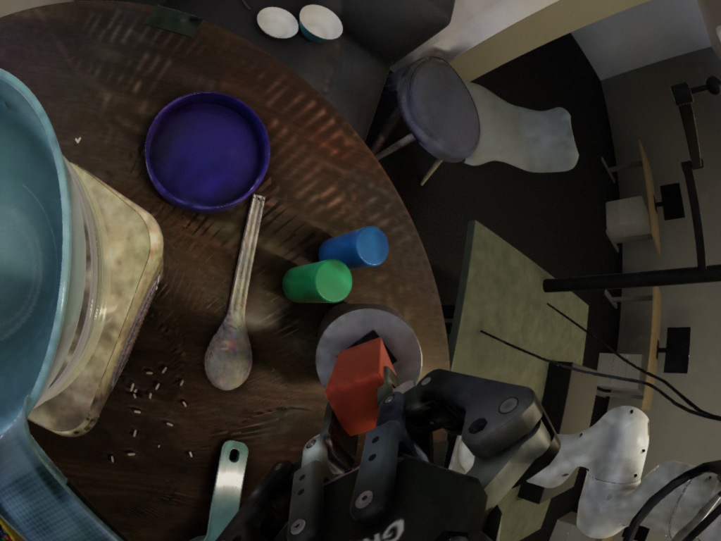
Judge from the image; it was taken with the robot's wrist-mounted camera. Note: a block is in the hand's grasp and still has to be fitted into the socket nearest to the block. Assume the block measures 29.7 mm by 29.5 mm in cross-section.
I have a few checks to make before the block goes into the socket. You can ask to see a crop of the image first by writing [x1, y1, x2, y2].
[330, 310, 460, 440]
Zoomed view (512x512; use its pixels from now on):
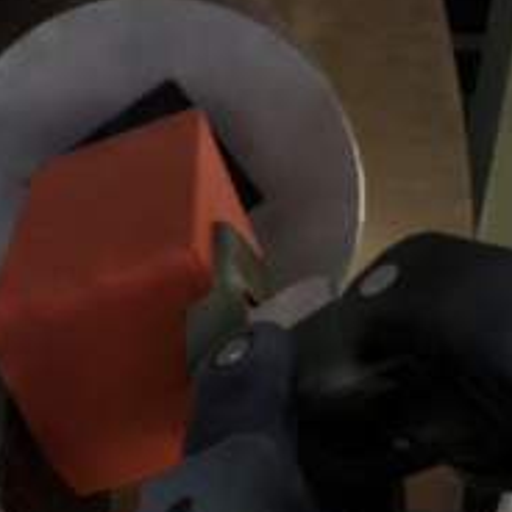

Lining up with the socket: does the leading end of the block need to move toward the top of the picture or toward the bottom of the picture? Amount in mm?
Down, 0.1 mm

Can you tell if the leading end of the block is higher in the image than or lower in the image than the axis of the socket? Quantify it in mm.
Higher, 0.1 mm
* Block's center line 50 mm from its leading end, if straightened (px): [128, 305]
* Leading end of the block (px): [149, 210]

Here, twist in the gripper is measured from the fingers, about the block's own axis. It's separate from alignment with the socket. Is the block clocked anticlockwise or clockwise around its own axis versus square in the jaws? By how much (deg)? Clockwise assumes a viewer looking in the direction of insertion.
Clockwise, 14 deg
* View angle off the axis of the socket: 15 deg

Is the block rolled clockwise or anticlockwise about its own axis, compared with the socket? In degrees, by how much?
Clockwise, 15 deg

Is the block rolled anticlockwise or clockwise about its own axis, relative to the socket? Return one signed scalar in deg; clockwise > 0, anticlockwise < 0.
+15

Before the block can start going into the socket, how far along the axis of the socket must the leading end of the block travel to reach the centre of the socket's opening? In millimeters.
Unclear from nearly end-on: roughly 0 to 15 mm. A side view would help.
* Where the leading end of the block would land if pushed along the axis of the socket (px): [150, 204]
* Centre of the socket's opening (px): [151, 205]

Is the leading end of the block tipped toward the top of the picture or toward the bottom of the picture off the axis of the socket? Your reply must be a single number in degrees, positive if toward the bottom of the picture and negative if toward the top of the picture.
-7

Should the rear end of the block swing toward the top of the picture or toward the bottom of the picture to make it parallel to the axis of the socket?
Up
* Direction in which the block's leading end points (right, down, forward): [0.07, -0.11, 0.99]
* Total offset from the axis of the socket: 0.1 mm
